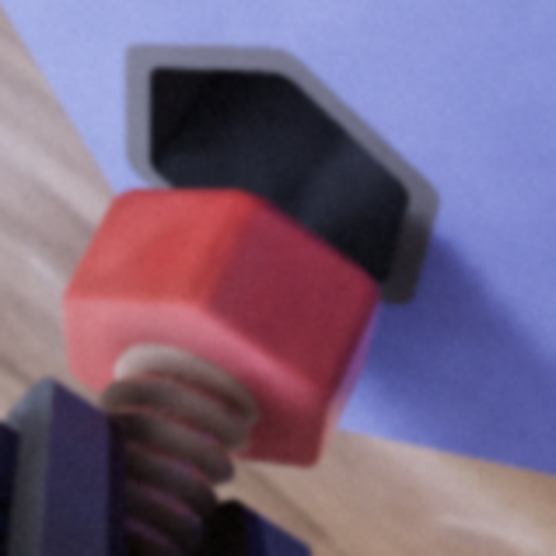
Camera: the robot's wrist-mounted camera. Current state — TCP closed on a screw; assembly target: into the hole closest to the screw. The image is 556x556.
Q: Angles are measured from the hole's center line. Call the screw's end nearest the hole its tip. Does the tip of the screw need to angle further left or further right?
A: Further right
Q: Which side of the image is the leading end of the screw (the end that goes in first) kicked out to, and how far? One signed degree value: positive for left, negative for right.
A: 8°
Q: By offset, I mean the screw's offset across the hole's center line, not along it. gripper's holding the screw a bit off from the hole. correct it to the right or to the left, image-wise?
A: to the left
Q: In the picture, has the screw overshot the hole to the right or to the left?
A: It has overshot to the right.
